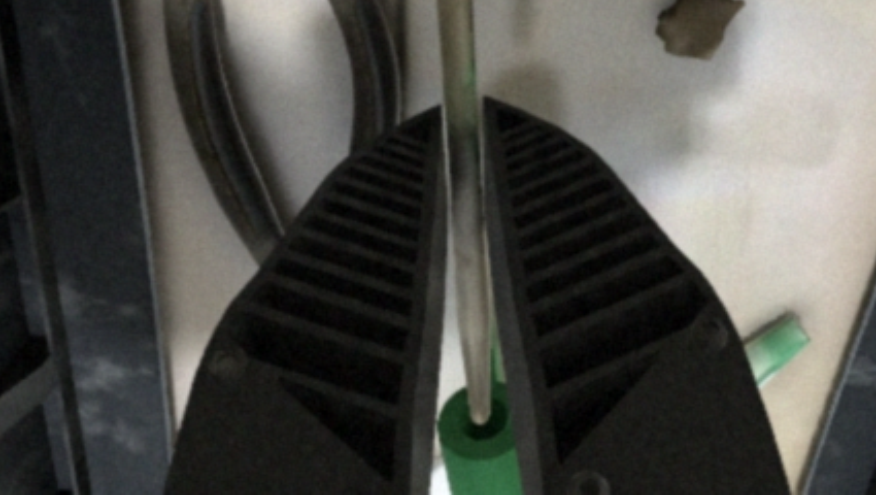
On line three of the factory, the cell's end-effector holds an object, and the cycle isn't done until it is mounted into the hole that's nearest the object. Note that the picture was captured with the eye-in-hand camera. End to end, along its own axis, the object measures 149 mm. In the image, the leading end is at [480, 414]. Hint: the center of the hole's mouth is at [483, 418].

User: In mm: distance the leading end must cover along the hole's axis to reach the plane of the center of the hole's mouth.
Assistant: 9.2 mm
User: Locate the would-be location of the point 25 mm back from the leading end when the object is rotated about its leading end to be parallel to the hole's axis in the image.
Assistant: [464, 325]
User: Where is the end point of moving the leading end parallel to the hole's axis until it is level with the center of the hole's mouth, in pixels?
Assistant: [485, 444]
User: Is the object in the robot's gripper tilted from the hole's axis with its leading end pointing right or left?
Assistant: Left
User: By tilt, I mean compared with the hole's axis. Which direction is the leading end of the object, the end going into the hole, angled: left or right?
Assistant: left
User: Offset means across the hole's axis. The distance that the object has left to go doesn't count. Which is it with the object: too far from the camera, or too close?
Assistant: Too close to the camera, 7.1 mm.
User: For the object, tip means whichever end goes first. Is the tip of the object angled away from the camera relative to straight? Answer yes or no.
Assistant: yes
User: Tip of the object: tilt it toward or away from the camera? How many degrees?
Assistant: Toward, 15.1°
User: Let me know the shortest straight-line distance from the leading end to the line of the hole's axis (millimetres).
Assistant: 7.1
